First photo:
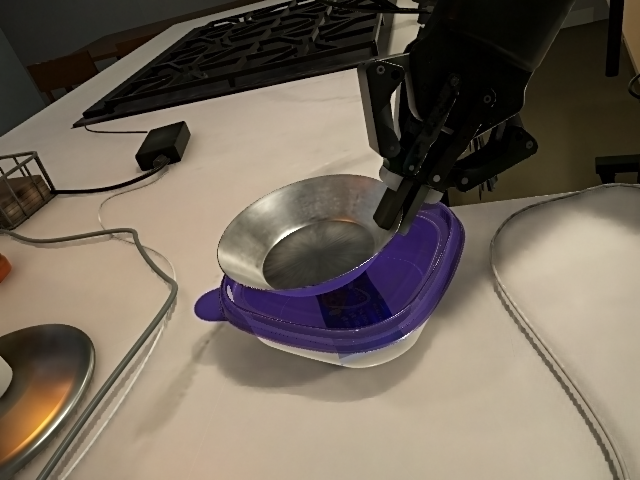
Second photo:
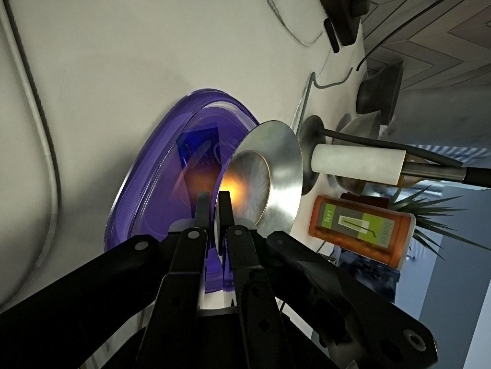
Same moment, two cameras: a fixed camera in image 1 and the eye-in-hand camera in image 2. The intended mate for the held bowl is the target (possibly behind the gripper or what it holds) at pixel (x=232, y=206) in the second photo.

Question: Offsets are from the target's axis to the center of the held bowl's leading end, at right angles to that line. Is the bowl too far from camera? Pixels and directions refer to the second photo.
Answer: Yes

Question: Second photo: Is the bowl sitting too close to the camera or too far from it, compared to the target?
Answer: Too far

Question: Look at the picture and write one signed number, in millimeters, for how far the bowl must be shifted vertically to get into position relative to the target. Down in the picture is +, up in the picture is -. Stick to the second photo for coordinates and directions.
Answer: +14 mm

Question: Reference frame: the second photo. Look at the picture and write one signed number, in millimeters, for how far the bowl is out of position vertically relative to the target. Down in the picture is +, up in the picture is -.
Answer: -14 mm
